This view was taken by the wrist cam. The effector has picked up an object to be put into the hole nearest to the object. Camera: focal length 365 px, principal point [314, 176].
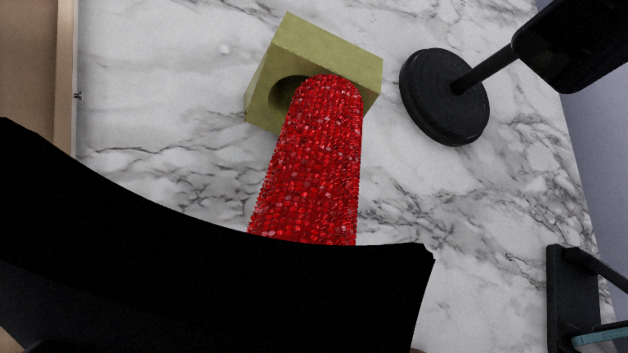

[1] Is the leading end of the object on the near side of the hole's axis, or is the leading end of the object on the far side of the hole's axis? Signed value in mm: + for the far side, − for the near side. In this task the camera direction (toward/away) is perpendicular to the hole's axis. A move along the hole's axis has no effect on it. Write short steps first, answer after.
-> Leading end at [328, 104], hole at [302, 106]
Gap along the axis ≈ 3.8 mm
Pushed straight in, it lands at [329, 100]
Its miss has a component of 13.0 px to the near side
Scale that way ≈ 1.42 px/mm
Offset = 13.0 / 1.42 = 9.2 mm
So: -9.2
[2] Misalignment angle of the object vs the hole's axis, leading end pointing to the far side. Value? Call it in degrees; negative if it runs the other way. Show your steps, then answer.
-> If it were straight, the object would be seen about 37° from end-on
It's seen about 32° from end-on
Its tail end leans 37 - 32 = 5° to the near side, so its leading end points to the far side
So: 5
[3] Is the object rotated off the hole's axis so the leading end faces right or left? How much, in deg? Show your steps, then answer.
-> Leading end at [328, 104]
50 mm back along its center line: [316, 161]
If it were straight, that would be at [313, 167]
The difference has a component of 1.3 px right
At about 2.17 px/mm, that's 1.3 / 2.17 = 0.6 mm
Its tail end leans asin(0.6 / 50) = 1° that way, so its leading end points left
So: 1° left
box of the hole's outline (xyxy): [268, 75, 337, 133]
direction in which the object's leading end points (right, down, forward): [0.13, -0.67, 0.73]
